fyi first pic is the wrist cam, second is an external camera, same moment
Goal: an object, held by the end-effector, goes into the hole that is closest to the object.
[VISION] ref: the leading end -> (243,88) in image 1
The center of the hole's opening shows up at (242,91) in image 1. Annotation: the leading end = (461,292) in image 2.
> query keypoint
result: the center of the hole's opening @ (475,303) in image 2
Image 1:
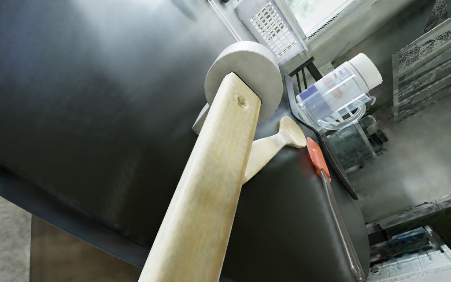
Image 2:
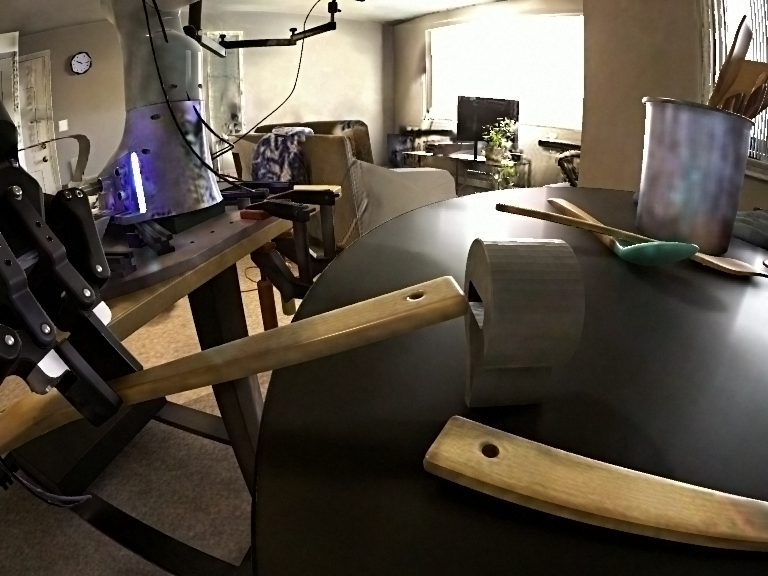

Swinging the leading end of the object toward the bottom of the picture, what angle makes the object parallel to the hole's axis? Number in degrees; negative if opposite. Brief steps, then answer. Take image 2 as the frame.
Leading end at (461,292)
50 mm back along its center line: (331,333)
If it were straight, that would be at (324,292)
The difference has a component of 40.9 px toward the bottom of the picture
At about 2.73 px/mm, that's 40.9 / 2.73 = 15.0 mm
Its tail end leans asin(15.0 / 50) = 17° that way, so its leading end points toward the top of the picture
=> +17
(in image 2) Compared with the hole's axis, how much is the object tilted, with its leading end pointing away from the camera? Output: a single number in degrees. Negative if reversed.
-1
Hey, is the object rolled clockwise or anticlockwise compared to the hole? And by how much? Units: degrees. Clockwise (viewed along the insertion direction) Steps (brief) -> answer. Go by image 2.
Across its leading end, its midline runs from (459,283) to (463,300)
Matched to the hole, that would run from (459,283) to (463,300)
So it's rolled about 0°
=> 0 deg
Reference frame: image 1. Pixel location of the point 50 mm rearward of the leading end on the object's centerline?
(220,153)
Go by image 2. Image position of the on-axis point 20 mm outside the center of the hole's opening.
(420,303)
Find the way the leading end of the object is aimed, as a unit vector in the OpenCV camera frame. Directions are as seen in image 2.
[0.95, -0.30, -0.03]
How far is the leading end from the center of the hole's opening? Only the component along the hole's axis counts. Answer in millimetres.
4.9 mm
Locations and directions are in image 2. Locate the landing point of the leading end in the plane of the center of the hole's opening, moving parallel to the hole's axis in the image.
(474,292)
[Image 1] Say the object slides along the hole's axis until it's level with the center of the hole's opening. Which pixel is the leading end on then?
(244,85)
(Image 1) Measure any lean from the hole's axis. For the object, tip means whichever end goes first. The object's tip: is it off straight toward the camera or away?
Toward, by 17°.
